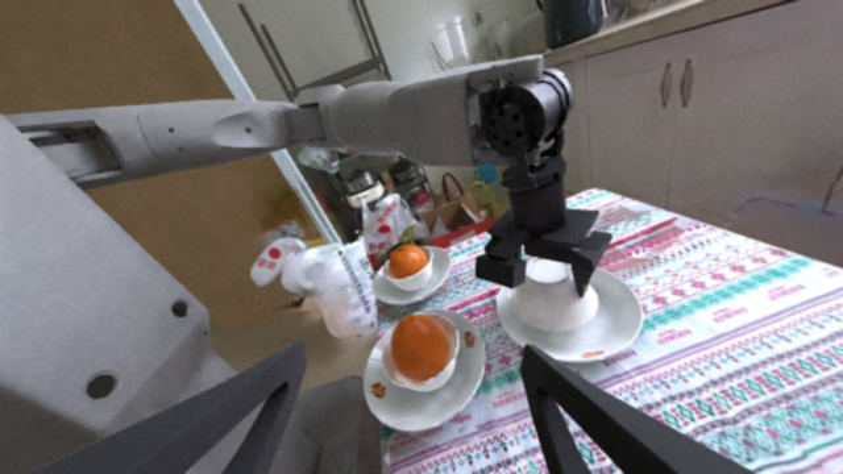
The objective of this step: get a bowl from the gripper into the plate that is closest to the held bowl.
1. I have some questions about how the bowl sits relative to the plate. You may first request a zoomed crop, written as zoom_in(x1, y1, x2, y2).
zoom_in(360, 174, 660, 474)
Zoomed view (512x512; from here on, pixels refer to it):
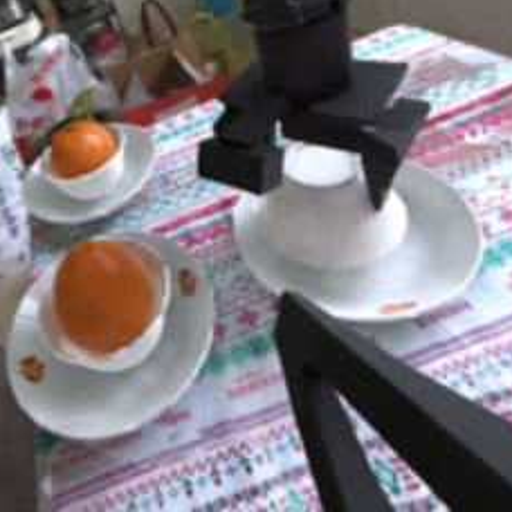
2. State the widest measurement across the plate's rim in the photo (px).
246
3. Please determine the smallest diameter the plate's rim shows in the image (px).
164
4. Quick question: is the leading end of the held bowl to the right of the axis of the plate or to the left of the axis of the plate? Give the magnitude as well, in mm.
10.5 mm left
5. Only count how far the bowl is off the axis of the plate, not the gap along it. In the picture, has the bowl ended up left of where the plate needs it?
Yes
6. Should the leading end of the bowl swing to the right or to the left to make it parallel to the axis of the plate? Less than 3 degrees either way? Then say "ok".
ok
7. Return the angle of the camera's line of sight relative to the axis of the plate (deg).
43
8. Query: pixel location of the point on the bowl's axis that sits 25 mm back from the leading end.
(324, 191)
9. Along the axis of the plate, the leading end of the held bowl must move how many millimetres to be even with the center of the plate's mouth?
Hard to tell from this far: probably 0 to 27 mm. A closer look would help.
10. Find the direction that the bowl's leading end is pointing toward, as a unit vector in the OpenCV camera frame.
[0.33, 0.82, 0.47]
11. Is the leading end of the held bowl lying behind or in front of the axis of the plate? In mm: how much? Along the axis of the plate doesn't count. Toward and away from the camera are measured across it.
Hard to tell from this view: probably between 0.0 mm and 11.0 mm behind. A closer look or another angle would help.
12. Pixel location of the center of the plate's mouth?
(341, 218)
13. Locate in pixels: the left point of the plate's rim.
(233, 220)
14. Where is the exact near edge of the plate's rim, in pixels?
(356, 316)
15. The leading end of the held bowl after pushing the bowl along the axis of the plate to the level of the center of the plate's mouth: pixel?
(327, 216)
